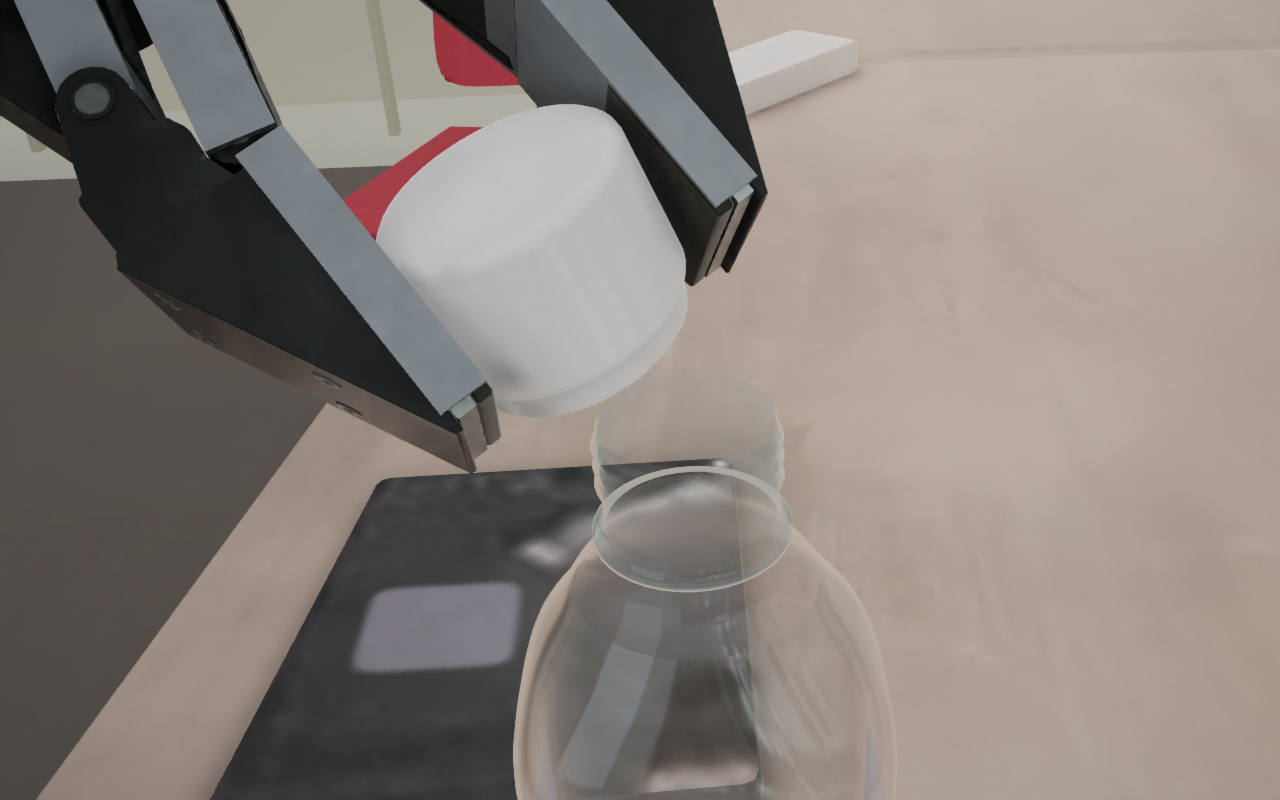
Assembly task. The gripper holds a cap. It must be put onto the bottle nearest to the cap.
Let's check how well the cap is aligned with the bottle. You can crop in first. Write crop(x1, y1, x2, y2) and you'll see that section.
crop(220, 0, 900, 680)
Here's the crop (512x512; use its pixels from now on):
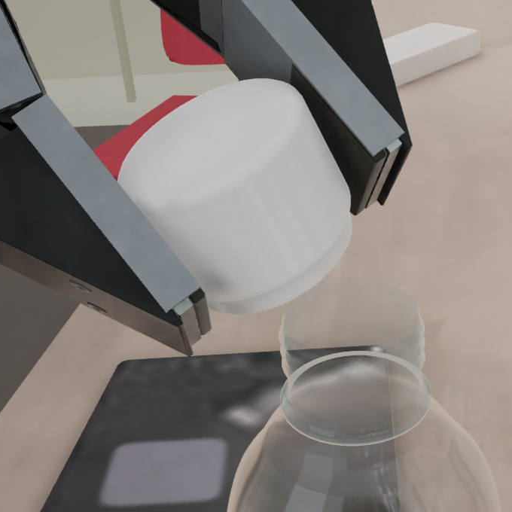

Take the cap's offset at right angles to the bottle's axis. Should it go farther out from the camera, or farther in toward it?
Farther out from the camera, 5.5 mm.

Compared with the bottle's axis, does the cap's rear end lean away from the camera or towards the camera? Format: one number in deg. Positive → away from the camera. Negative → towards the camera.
-11

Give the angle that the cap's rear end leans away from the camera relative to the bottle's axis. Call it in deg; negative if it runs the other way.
-11

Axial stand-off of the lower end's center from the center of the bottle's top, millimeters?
18.3 mm

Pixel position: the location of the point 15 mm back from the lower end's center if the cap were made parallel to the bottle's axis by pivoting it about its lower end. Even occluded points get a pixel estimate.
(264, 168)

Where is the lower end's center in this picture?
(272, 252)

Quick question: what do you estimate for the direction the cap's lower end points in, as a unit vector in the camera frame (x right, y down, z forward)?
[0.39, 0.69, 0.61]

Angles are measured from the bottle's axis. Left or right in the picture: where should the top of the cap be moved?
Right

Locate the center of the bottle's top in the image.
(351, 323)

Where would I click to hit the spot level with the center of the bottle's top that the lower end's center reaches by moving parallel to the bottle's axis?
(282, 344)

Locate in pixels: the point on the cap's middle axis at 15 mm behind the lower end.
(232, 184)
